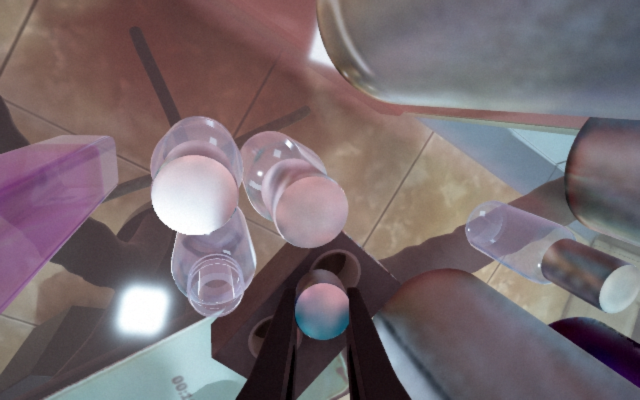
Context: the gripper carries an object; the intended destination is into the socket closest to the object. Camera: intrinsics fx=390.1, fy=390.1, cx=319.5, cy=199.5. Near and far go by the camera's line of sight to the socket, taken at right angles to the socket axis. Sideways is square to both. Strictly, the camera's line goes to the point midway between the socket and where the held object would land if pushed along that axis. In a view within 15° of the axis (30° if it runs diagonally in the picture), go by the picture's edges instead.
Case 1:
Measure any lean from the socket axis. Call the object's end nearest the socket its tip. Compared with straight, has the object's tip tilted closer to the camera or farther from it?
Farther from the camera.
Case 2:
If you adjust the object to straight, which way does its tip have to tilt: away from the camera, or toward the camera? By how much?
Toward the camera, 20 degrees
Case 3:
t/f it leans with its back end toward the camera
true
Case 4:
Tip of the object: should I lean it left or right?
Left.
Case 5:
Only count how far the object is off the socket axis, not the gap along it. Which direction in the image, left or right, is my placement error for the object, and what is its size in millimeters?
Left, 7.8 mm
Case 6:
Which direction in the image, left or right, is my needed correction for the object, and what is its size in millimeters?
Right, 7.8 mm
